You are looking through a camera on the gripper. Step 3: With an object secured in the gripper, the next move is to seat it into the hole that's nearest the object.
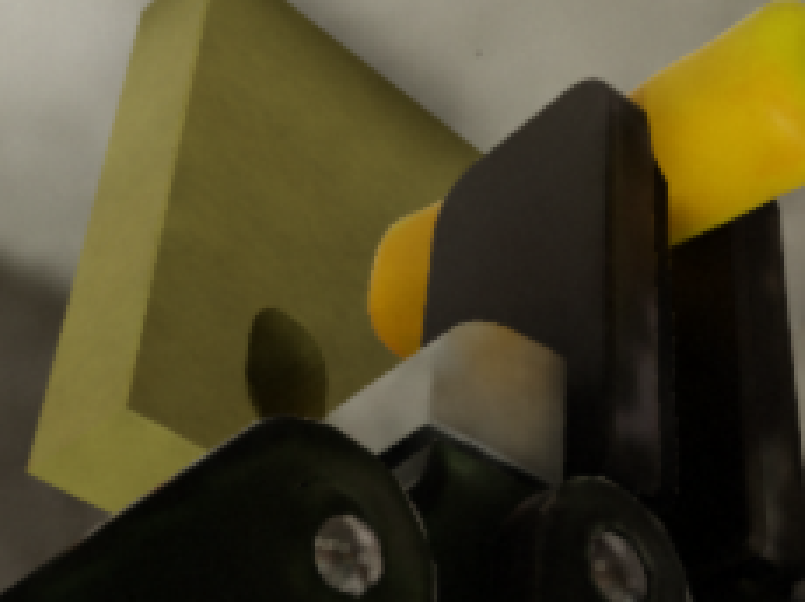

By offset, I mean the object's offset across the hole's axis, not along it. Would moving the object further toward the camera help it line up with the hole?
No
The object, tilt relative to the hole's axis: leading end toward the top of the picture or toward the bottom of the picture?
Up
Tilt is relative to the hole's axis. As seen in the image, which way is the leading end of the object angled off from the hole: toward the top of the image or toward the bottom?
top
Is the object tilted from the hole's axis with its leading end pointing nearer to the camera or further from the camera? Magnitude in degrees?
13° further
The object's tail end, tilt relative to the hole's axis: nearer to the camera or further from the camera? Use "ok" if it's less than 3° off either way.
Nearer
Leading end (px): [396, 301]
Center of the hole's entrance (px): [287, 377]
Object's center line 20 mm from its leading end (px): [533, 229]
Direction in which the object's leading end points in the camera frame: [-0.65, 0.35, 0.67]
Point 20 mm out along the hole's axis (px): [416, 296]
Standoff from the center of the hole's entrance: 23.9 mm
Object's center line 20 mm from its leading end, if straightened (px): [551, 203]
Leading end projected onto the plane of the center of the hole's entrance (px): [235, 403]
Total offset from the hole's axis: 9.5 mm
